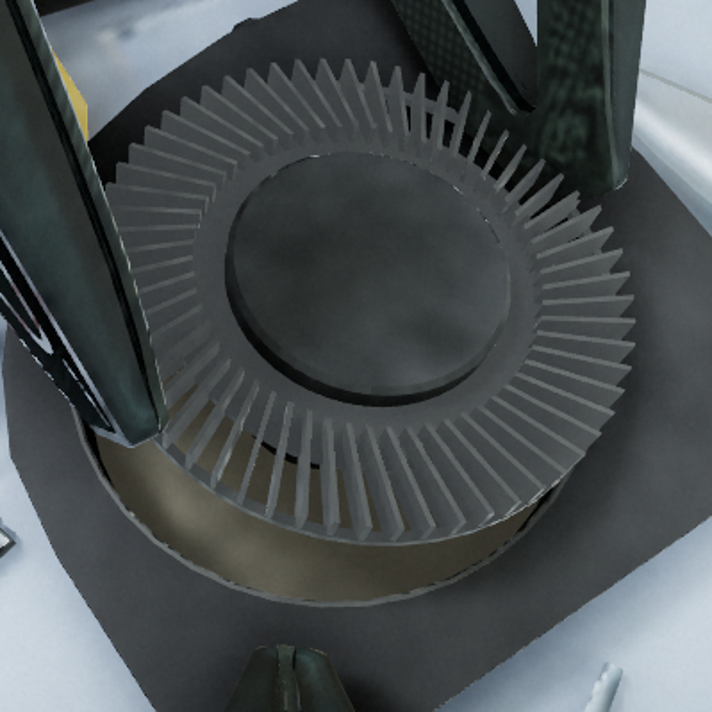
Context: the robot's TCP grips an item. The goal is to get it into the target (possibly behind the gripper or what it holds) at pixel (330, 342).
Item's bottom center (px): [361, 289]
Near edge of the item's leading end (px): [338, 542]
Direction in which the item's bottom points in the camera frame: [-0.15, 0.45, 0.88]
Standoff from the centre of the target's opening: 8.1 mm
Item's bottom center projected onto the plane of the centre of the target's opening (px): [357, 322]
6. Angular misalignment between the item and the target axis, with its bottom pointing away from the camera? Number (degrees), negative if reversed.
-5
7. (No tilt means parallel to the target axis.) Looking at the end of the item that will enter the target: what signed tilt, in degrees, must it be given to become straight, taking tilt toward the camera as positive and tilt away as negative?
-5°
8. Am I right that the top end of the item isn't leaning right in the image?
No
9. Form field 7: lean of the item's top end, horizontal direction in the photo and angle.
Right, 8°
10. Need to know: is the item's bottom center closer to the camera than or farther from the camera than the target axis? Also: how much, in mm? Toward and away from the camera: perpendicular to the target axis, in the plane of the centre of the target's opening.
3.1 mm farther
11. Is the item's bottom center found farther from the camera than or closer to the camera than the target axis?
Farther
